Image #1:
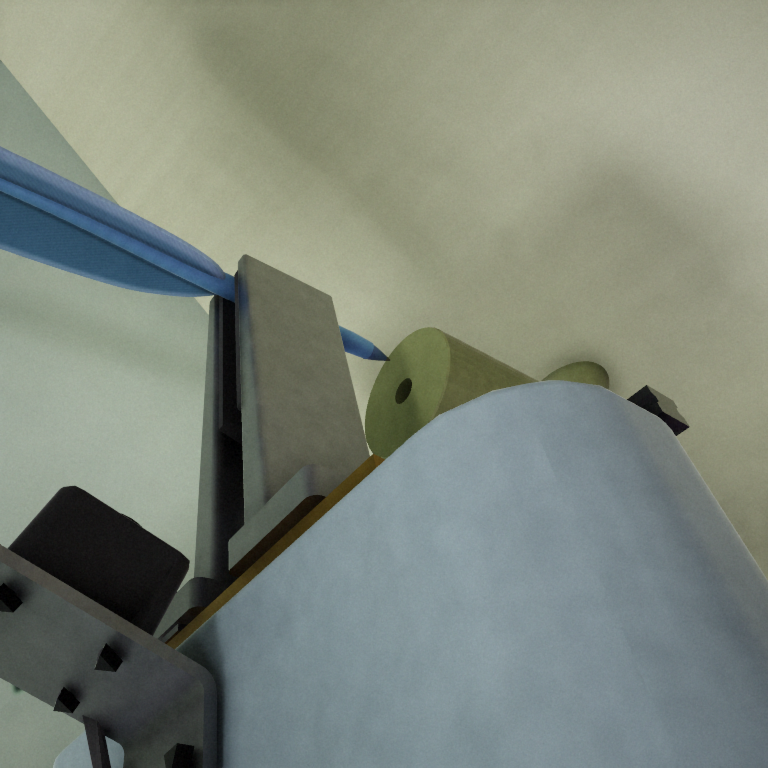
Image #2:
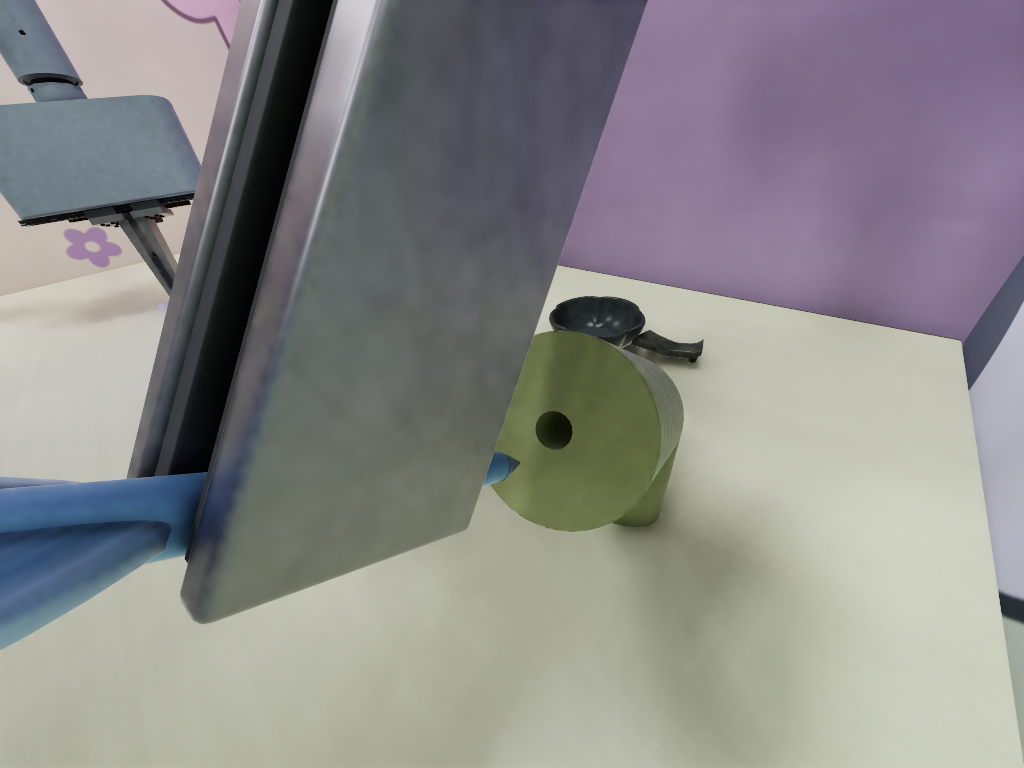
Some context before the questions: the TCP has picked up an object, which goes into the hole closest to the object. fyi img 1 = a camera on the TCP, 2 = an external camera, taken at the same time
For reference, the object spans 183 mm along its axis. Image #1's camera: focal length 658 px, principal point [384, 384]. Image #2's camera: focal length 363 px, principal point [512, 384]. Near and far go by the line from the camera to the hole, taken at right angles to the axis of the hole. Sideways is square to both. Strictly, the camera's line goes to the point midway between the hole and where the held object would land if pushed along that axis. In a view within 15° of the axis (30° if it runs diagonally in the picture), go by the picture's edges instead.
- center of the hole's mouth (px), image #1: [403, 391]
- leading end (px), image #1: [389, 360]
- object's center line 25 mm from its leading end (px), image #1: [326, 332]
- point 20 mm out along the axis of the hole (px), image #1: [351, 367]
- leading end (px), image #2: [519, 462]
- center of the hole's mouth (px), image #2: [553, 430]
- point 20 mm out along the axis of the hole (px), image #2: [510, 441]
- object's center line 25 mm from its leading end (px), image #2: [445, 475]
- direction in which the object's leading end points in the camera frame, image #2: [0.49, 0.11, 0.86]
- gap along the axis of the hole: 6.8 mm
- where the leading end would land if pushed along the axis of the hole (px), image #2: [532, 457]
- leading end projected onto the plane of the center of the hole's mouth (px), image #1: [406, 368]

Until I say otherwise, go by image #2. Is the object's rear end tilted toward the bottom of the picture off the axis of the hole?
no

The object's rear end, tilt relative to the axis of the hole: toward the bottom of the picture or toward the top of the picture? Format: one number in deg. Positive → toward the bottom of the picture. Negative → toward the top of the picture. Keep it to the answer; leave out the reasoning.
-5.3

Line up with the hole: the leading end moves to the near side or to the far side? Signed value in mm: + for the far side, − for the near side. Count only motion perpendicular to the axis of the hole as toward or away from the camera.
-7.3
